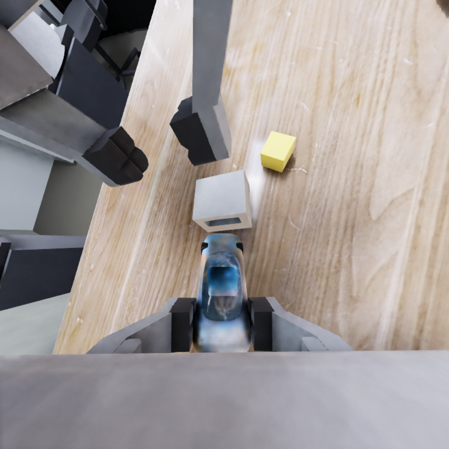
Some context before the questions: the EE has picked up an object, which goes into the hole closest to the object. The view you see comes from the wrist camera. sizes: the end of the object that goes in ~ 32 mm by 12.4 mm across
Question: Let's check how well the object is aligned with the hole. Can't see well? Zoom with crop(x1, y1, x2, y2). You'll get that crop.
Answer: crop(110, 160, 330, 380)
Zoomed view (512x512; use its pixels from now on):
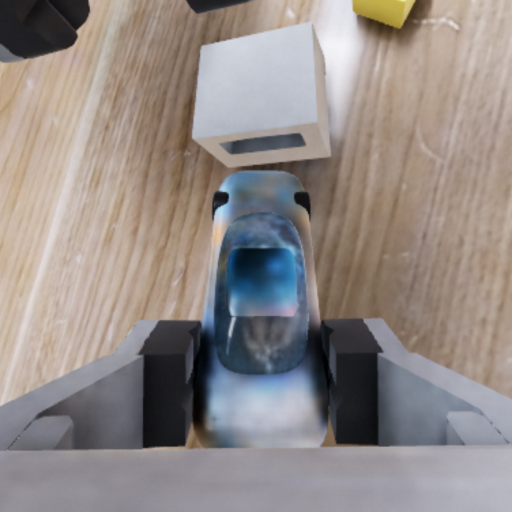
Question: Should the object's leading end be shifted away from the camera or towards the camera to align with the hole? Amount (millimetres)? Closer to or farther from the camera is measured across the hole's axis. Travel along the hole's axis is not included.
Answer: Away, 4.4 mm
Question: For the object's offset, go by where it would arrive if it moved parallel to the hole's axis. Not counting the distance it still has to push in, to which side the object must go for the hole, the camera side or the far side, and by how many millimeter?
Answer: To the far side, 4.4 mm.
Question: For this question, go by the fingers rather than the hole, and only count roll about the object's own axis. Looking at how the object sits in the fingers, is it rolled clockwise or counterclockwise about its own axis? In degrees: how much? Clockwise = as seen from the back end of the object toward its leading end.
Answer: Counterclockwise, 0.3°
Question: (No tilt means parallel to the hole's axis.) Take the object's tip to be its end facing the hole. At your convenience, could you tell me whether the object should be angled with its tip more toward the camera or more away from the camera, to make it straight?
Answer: Toward
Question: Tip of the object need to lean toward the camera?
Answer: Yes
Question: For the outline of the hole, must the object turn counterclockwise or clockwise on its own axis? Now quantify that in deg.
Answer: Counterclockwise, 18.0°
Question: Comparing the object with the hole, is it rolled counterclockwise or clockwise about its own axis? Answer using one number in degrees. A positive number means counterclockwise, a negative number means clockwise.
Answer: -18.0
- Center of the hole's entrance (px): (262, 144)
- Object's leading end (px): (261, 171)
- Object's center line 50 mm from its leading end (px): (261, 318)
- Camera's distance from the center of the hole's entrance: 13.2 cm
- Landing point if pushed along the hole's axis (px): (262, 139)
